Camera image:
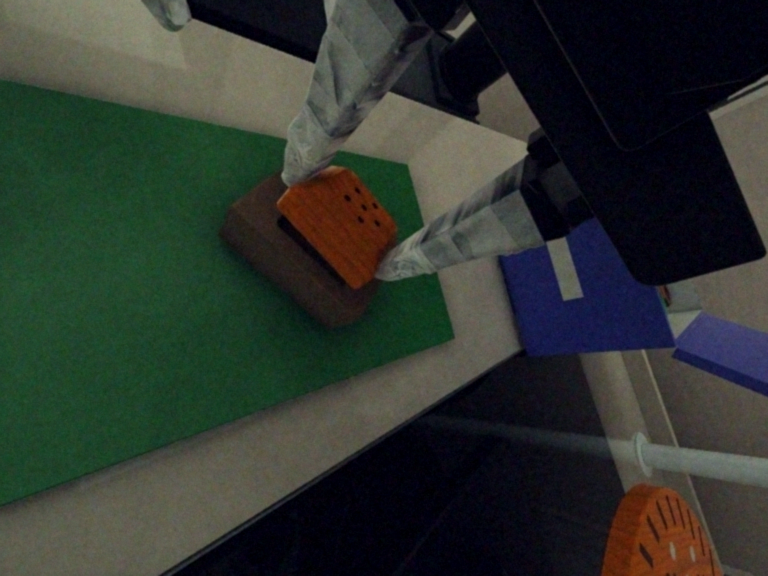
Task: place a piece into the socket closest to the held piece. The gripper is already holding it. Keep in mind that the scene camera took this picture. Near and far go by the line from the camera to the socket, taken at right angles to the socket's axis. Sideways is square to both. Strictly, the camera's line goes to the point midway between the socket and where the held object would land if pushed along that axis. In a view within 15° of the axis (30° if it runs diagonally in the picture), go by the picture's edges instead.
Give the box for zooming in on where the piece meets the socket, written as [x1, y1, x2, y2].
[190, 130, 420, 360]
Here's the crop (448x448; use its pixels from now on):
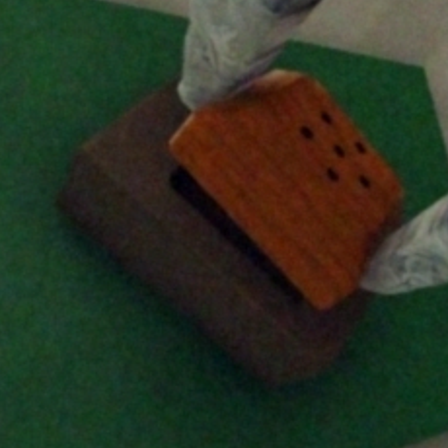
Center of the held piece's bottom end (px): (283, 200)
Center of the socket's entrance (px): (280, 203)
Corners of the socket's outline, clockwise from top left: (163, 179), (255, 97), (372, 221), (306, 313)
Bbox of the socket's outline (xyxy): [163, 97, 372, 313]
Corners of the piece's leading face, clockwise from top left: (162, 151), (253, 100), (372, 237), (316, 315)
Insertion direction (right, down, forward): [-0.59, 0.24, 0.77]
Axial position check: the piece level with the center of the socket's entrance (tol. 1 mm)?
No
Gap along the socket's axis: 15.4 mm
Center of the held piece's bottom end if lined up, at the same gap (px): (311, 177)
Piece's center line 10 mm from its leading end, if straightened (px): (305, 182)
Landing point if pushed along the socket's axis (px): (253, 225)
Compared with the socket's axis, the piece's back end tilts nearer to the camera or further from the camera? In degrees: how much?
15.0 deg further
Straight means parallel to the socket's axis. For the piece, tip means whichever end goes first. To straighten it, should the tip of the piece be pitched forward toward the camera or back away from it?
The tip should be pitched back away from the camera.
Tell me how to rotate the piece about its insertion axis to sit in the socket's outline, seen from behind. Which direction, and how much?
Counterclockwise, 5.0 degrees
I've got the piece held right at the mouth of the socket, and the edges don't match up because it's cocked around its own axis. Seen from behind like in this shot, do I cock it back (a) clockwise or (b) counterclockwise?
b
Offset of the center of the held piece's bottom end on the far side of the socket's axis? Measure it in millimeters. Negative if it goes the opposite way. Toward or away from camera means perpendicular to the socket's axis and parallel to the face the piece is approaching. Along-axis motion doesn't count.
-10.5
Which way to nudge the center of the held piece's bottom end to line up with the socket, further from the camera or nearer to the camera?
Further
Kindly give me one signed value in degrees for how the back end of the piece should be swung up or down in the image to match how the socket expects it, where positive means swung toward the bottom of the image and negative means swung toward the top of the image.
+1.8°
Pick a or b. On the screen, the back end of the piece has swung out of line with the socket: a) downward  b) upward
b
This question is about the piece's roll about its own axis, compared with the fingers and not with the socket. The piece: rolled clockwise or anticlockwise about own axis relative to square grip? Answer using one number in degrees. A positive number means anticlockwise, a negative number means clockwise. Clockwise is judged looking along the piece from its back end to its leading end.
-1.5
